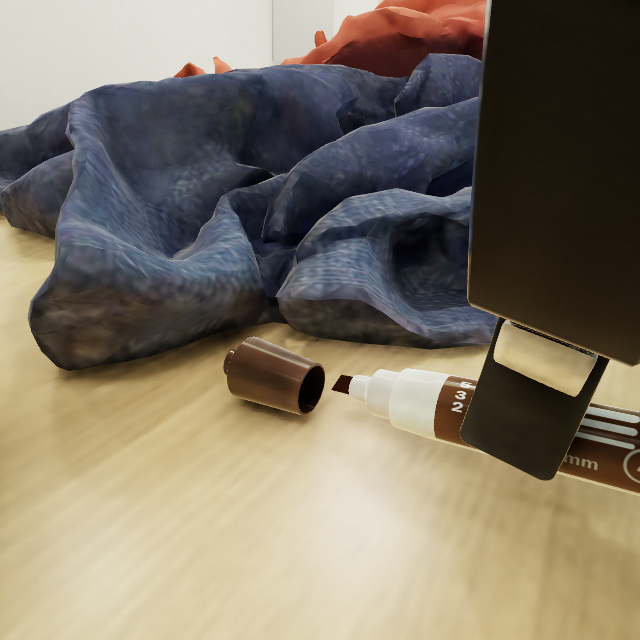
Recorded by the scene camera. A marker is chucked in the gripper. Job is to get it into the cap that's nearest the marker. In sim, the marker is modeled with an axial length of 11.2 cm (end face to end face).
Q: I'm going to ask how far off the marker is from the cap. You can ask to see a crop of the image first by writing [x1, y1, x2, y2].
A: [270, 290, 440, 460]
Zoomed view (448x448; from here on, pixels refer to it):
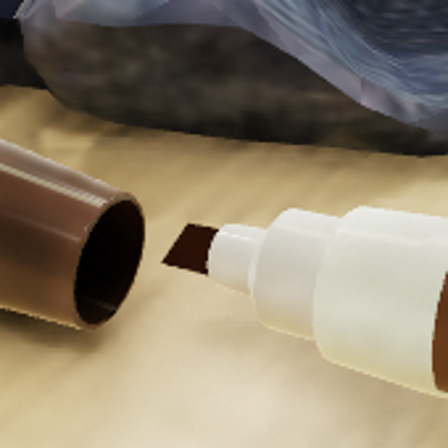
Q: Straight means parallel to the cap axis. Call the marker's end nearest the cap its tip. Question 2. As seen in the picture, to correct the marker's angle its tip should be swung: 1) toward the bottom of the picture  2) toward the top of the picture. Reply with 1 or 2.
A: 2
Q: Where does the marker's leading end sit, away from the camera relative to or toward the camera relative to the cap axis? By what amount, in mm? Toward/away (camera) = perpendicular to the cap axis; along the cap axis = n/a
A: away, 0.5 mm
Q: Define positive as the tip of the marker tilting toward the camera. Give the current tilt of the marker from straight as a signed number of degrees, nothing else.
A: -4
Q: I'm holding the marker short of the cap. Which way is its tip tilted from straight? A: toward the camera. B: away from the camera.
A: B
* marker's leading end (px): (167, 246)
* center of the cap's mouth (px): (109, 262)
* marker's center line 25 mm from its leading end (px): (386, 298)
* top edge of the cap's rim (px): (130, 200)
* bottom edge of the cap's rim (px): (88, 324)
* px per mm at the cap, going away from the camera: 4.1
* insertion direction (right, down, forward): [-0.85, -0.24, 0.46]
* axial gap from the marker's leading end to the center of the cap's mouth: 5.7 mm
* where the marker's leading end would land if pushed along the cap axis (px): (122, 231)
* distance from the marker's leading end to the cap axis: 3.6 mm
